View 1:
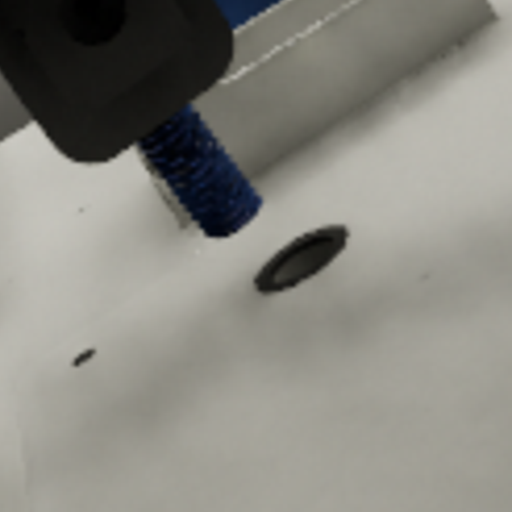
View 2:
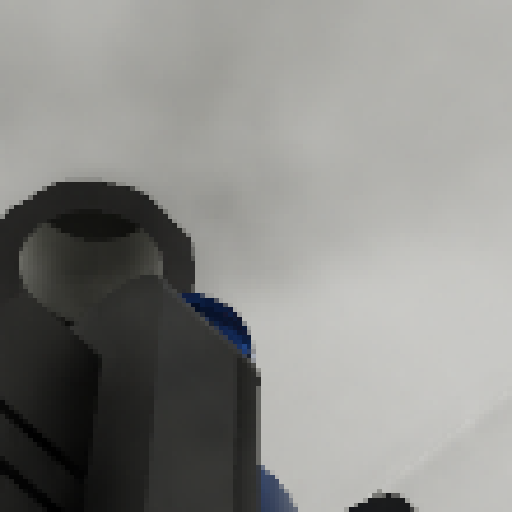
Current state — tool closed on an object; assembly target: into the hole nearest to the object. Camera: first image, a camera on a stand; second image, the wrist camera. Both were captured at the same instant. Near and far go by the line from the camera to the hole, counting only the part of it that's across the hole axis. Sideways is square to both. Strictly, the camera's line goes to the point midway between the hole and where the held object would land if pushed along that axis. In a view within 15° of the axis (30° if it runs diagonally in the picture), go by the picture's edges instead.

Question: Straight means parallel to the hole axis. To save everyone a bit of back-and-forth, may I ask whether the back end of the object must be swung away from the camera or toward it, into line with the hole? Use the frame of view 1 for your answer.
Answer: Away
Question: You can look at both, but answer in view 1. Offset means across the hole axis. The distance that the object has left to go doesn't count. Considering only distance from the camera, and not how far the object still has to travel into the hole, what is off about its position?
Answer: It is too far from the camera
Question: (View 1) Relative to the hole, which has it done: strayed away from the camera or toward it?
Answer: away
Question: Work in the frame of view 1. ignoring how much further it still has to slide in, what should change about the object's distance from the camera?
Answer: make it closer
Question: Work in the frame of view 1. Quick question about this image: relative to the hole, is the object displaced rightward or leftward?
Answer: It's displaced leftward.
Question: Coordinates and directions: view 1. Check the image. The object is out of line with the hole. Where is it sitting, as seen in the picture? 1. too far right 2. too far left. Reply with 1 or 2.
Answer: 2
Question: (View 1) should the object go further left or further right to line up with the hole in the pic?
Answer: further right
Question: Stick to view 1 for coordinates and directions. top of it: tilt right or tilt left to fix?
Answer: right
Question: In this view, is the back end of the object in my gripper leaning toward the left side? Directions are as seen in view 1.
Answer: Yes
